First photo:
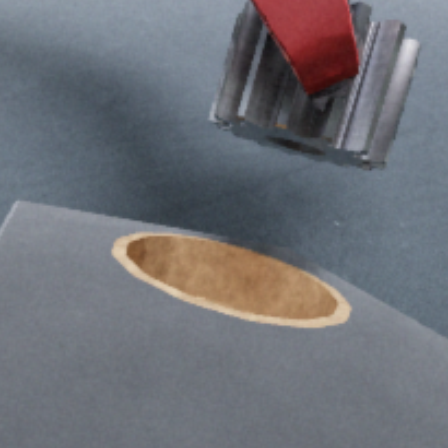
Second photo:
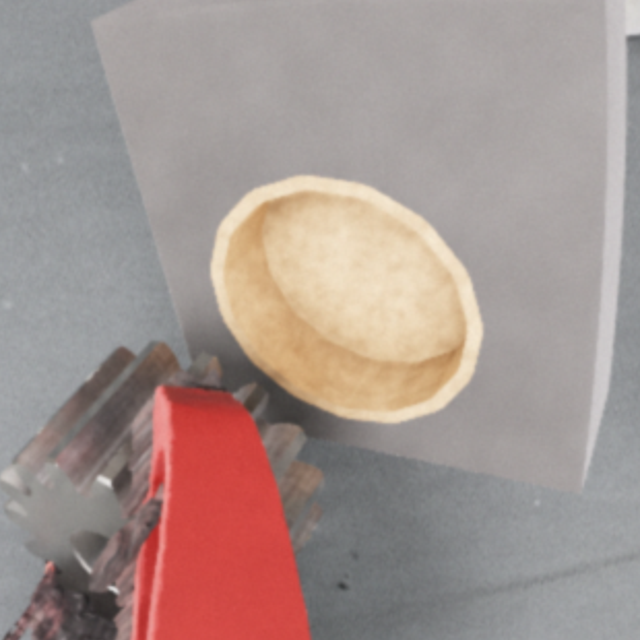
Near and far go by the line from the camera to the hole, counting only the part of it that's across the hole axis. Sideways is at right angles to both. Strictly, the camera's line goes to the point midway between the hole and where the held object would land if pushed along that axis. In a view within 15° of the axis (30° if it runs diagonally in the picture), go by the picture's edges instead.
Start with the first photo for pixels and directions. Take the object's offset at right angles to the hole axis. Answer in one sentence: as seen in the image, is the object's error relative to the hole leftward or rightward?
Its error is rightward.

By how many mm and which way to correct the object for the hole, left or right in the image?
5.8 mm left

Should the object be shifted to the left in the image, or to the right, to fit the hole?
It should be shifted to the left.

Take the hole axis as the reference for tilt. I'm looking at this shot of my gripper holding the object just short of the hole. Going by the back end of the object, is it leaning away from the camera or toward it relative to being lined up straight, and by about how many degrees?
Away from the camera, 2°

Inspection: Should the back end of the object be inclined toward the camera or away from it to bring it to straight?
The back end should be inclined 2° toward the camera.

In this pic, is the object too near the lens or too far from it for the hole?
Too far

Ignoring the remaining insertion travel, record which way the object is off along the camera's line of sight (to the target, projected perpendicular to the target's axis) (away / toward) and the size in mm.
Away, 13.5 mm
